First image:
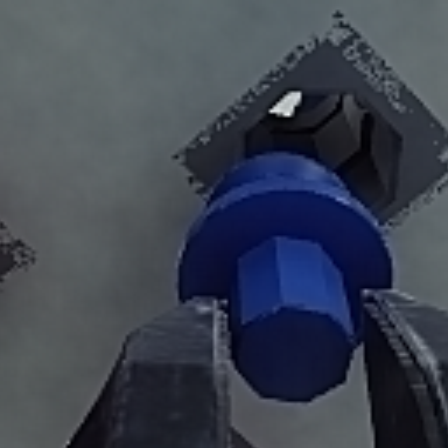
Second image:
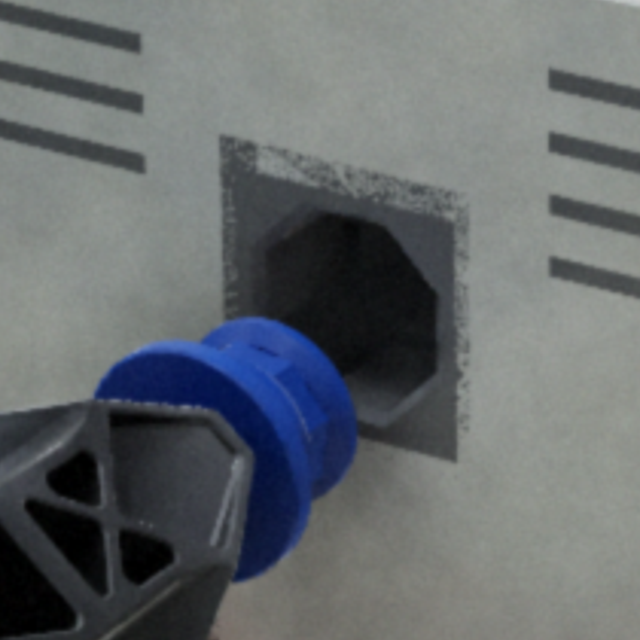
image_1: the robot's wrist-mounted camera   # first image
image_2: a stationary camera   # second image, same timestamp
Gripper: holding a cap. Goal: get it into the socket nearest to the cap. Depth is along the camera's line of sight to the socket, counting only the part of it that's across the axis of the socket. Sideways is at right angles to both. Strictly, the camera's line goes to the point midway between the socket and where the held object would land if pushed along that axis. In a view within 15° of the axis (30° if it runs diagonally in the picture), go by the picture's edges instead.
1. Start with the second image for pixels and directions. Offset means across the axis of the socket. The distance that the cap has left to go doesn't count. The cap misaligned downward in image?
Yes
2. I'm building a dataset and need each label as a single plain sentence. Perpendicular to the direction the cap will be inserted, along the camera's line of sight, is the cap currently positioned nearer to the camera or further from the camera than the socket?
It is positioned further from the camera.
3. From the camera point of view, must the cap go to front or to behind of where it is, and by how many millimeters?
To front, 5 mm
